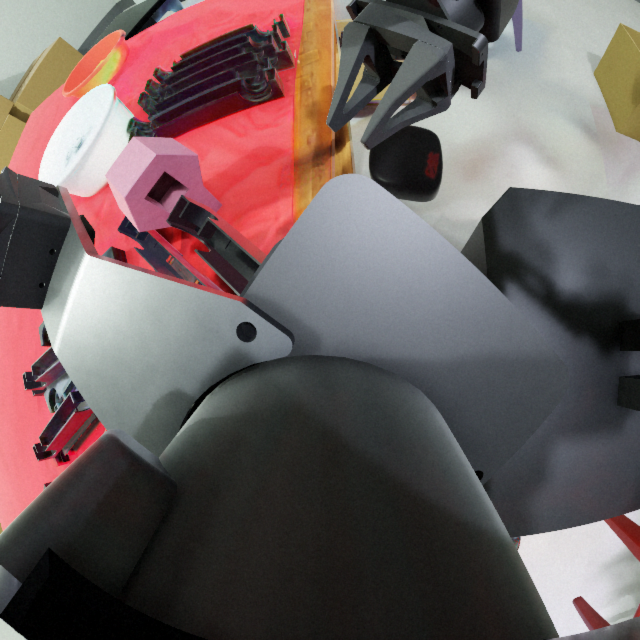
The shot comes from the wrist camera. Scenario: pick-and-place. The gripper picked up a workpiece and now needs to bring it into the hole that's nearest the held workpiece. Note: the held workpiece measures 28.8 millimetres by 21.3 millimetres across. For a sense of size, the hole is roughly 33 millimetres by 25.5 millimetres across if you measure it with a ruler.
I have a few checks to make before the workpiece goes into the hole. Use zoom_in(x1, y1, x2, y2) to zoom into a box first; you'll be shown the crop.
zoom_in(80, 120, 270, 310)
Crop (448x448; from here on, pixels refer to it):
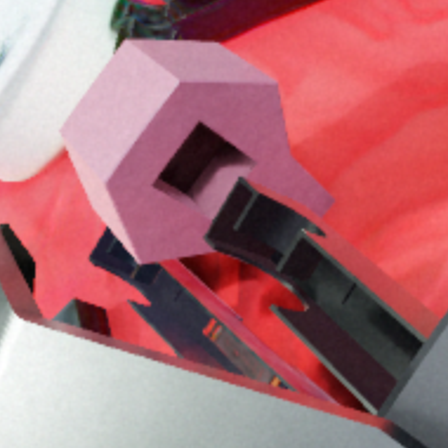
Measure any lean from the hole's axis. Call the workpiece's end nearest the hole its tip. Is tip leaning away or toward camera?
away
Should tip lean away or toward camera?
toward
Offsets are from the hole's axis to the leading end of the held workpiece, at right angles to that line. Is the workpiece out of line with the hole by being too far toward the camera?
Yes
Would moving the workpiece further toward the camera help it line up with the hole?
No
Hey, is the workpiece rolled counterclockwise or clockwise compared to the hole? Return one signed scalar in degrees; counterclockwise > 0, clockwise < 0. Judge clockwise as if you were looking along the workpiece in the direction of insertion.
8
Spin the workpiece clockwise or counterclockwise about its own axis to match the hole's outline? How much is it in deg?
Clockwise, 8°
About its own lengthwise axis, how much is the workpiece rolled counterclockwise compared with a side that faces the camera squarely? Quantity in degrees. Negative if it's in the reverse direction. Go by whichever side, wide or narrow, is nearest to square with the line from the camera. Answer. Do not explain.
15
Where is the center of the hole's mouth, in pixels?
(206, 173)
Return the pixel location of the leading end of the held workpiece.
(255, 220)
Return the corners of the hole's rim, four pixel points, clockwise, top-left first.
(199, 120), (257, 162), (213, 221), (151, 185)
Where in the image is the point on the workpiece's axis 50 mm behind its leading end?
(345, 303)
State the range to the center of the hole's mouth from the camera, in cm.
26.3 cm
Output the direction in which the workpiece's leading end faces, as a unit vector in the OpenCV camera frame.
[-0.71, -0.63, 0.32]
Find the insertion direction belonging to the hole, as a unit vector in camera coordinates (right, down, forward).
[-0.73, -0.64, 0.24]
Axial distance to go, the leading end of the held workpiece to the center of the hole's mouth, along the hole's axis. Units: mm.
35.8 mm
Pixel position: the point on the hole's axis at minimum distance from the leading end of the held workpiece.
(260, 222)
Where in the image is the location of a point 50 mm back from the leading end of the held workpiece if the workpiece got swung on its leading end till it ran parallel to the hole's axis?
(352, 309)
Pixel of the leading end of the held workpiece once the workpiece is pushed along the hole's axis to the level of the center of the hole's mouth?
(200, 171)
